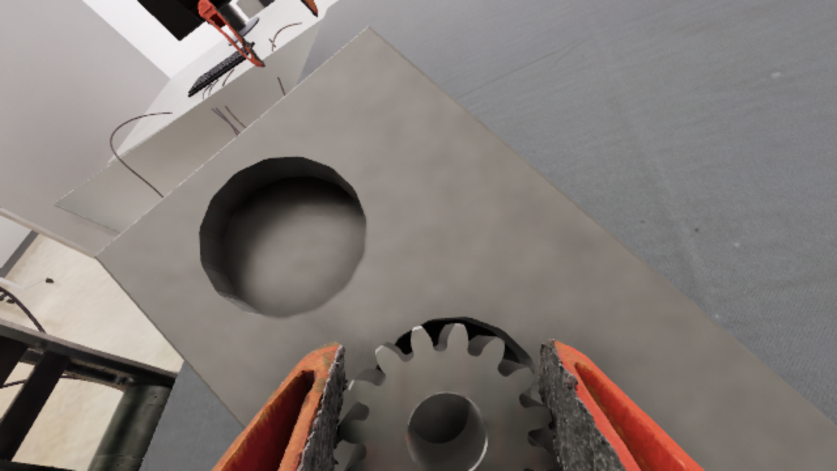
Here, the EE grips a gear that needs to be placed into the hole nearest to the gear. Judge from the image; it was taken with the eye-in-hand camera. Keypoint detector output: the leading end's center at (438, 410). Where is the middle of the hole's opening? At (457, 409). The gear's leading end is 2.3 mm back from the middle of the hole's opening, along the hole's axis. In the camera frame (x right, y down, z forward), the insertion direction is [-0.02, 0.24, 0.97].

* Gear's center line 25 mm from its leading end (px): (446, 434)
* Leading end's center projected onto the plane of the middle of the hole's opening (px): (437, 408)
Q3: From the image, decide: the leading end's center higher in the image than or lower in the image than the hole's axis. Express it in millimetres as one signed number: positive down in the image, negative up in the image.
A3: -0.2
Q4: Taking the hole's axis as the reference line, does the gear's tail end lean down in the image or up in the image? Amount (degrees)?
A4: Down, 1°
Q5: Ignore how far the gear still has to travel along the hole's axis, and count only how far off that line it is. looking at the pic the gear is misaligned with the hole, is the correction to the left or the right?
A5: to the right
